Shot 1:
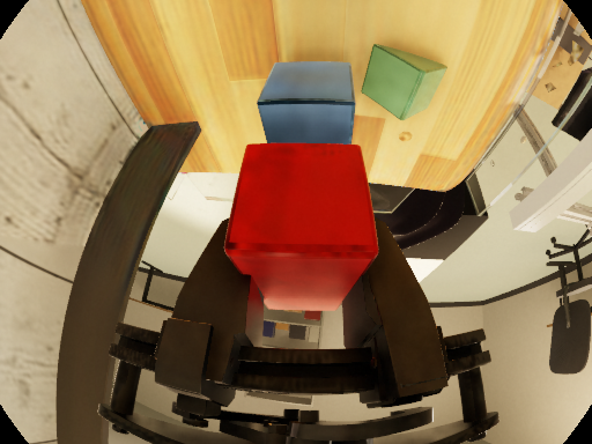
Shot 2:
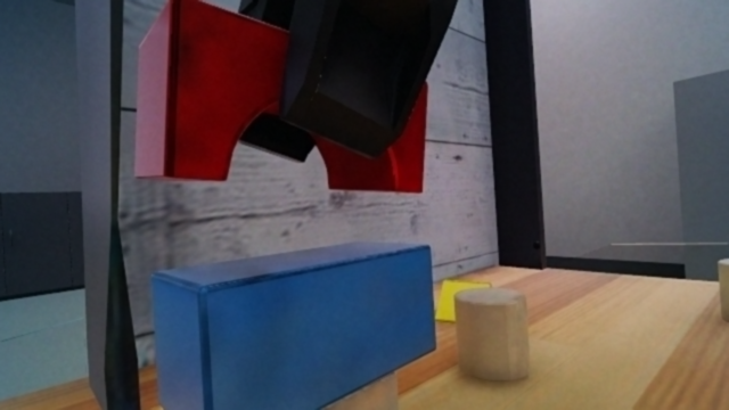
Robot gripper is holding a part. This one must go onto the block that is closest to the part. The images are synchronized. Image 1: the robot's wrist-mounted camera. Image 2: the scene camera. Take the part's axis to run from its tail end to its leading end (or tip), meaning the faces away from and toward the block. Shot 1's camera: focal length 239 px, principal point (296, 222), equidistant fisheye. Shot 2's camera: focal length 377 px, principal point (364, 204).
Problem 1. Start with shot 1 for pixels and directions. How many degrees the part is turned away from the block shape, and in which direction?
3° clockwise
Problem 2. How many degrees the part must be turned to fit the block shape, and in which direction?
3° counterclockwise
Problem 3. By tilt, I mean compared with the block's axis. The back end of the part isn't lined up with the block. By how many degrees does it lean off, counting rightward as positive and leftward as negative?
+5°
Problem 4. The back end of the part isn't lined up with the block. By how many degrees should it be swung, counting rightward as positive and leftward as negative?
-5°
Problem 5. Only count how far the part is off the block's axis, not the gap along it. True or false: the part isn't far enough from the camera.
False
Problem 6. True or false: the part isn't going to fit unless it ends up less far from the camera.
True
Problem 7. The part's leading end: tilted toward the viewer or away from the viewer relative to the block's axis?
Away
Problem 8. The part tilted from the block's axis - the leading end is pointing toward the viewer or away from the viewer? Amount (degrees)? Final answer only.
Away, 4°
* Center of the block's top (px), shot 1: (309, 168)
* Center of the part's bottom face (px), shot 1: (303, 209)
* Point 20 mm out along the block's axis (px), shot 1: (304, 215)
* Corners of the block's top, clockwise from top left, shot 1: (253, 101), (357, 101), (343, 211), (282, 207)
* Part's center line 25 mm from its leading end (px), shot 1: (302, 280)
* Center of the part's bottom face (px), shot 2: (292, 187)
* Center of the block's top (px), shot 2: (307, 256)
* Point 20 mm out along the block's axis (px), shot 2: (302, 172)
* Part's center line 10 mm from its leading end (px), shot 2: (294, 144)
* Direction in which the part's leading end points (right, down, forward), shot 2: [-0.05, 1.00, 0.02]
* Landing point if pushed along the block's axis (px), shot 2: (296, 257)
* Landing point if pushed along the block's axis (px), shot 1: (308, 172)
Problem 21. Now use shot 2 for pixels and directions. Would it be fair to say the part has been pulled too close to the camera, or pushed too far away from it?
pulled
